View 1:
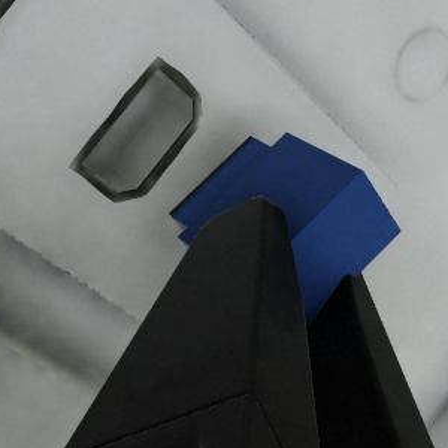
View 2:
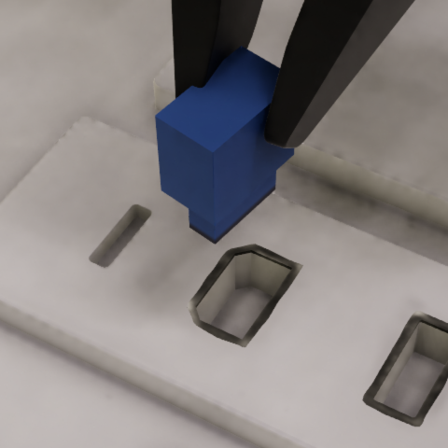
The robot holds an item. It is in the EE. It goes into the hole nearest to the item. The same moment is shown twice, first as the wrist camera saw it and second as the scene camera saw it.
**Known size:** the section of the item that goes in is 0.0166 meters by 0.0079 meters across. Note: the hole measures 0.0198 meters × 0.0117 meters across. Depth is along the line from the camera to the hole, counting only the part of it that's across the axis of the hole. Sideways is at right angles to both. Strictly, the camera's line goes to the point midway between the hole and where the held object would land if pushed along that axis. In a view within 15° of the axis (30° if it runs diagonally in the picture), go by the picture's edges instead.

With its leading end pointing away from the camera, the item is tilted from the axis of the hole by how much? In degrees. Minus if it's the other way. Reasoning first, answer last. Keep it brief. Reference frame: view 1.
If it were straight, the item would be seen about 37° from end-on
It's seen about 36° from end-on
Its tail end leans 37 - 36 = 1° nearer to the camera, so its leading end points further from the camera
So: 1

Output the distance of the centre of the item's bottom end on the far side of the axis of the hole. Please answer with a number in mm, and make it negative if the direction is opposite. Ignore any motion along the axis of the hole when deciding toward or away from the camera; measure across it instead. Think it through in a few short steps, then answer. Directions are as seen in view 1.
View 1: leading end at [223, 192], hole at [144, 135]
View 2: leading end at [228, 205], hole at [241, 291]
Let g be the gap along the axis, d the offset away from view 1's camera, and s the offset downward in view 1
s ≈ 0.0 mm
In view 1 it looks 14.2 mm out along the axis: 0.52 g + 0.85 d = 14.2
In view 2 it looks -2.2 mm across the axis (right is positive): -0.9 d + 0.44 s = -2.2
Solving: g = 23.3 mm, d = 2.4 mm
So: 2.4

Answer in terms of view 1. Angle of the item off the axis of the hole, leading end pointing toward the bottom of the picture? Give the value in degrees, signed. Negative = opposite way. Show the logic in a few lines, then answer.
Leading end at [223, 192]
20 mm back along its center line: [299, 241]
If it were straight, that would be at [298, 245]
The difference has a component of 3.5 px toward the top of the picture
At about 7.64 px/mm, that's 3.5 / 7.64 = 0.5 mm
Its tail end leans asin(0.5 / 20) = 1° that way, so its leading end points toward the bottom of the picture
So: 1

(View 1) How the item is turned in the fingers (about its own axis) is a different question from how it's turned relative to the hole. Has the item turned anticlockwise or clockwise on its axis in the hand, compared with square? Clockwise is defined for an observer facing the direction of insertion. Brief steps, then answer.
Across its leading end, its midline runs from [183, 231] to [263, 153]
Square in the fingers, that would run from [191, 238] to [255, 145]
So it's rolled about 14° clockwise
So: Clockwise

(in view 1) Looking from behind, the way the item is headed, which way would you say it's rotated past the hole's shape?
Clockwise.

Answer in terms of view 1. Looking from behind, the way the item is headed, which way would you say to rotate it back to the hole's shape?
Counterclockwise.
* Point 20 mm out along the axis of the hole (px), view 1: [202, 177]
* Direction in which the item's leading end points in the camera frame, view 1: [-0.51, -0.33, 0.79]
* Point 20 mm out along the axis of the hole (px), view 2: [241, 221]
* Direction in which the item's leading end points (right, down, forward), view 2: [-0.01, 0.57, 0.82]
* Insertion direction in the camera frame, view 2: [0.00, 0.59, 0.81]
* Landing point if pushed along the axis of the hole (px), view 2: [230, 286]
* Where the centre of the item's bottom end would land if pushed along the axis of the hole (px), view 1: [154, 143]
